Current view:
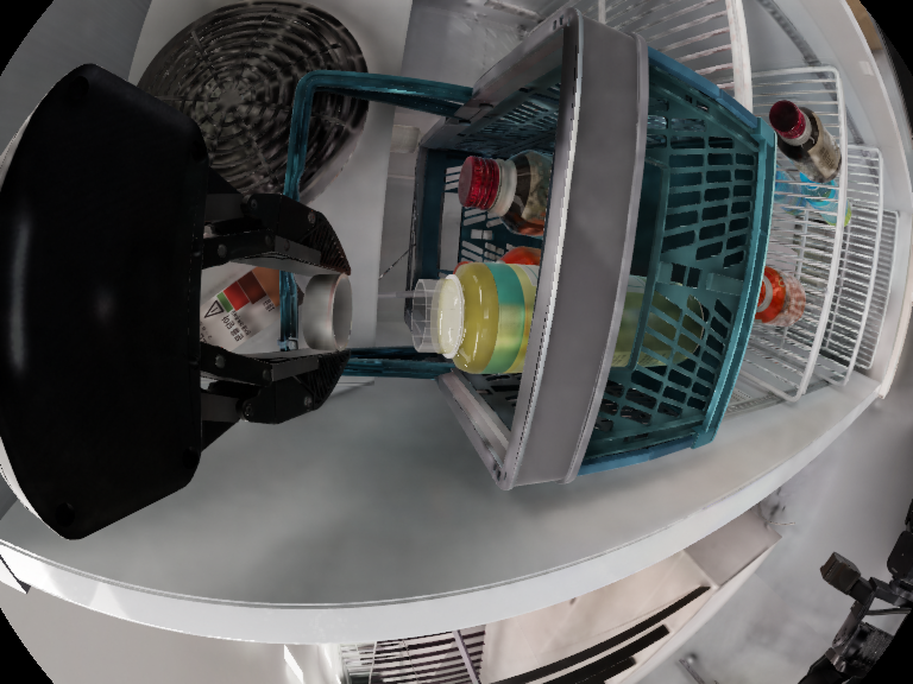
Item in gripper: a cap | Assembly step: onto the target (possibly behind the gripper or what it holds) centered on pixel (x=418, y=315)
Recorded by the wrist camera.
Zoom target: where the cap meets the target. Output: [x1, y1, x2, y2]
[260, 220, 450, 410]
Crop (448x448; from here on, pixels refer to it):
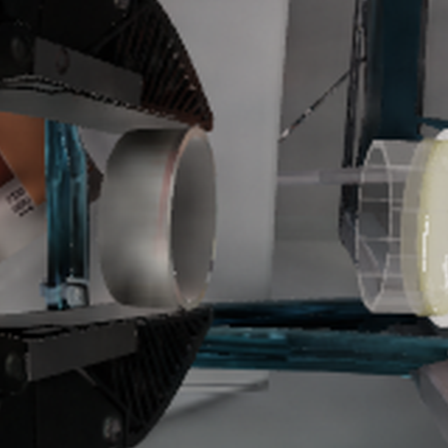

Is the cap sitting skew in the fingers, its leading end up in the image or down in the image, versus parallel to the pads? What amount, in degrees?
1° down

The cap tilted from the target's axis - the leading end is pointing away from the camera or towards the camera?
Towards

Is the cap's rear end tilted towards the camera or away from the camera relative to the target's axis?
Away

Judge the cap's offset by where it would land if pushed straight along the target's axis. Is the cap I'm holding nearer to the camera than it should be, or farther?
It's farther than it should be.

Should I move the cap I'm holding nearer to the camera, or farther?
I should move it nearer.
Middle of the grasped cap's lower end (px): (195, 219)
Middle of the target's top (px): (371, 225)
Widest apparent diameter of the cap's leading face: 185 px
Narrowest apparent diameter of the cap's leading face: 50 px
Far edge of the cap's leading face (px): (218, 219)
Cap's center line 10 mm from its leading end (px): (152, 217)
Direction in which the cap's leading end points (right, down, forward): [1.00, 0.04, 0.04]
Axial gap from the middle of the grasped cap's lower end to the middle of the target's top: 34.4 mm
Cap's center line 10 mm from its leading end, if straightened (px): (149, 218)
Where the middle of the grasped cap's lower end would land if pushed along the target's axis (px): (351, 222)
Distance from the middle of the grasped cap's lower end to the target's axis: 22.9 mm
